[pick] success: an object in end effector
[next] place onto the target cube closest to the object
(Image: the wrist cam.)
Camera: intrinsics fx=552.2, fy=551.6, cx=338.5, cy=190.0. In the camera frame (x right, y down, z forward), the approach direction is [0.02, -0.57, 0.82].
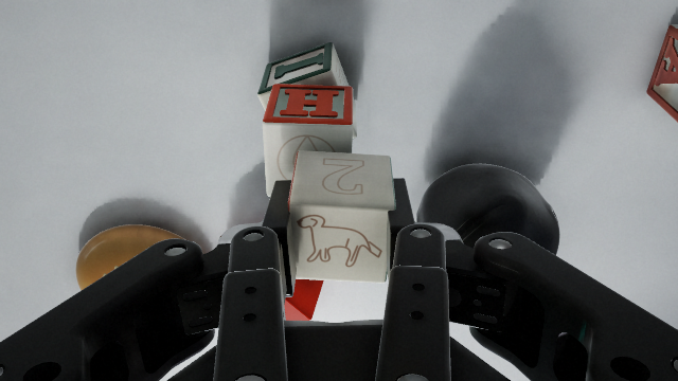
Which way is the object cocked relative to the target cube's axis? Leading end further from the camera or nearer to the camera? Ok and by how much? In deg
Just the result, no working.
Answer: Further, 1 deg

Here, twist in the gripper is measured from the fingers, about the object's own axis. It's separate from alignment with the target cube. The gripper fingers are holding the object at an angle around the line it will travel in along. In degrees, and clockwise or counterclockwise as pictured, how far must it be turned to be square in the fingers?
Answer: 5 degrees, counterclockwise

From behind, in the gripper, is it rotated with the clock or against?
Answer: with

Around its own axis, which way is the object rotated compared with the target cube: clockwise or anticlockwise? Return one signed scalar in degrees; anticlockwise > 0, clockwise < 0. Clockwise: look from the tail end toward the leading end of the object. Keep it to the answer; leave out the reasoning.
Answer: -2

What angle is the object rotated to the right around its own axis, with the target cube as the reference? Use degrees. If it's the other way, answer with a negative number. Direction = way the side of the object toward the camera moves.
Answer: 2

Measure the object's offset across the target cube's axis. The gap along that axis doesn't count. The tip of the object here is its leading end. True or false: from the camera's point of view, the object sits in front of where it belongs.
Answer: False
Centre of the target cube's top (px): (307, 162)
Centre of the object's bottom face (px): (341, 189)
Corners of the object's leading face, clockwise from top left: (296, 148), (391, 153), (382, 226), (295, 221)
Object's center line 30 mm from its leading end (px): (340, 244)
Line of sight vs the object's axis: 33 deg
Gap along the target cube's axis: 4 mm
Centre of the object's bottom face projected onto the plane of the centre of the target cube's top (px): (341, 183)
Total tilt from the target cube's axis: 2 deg
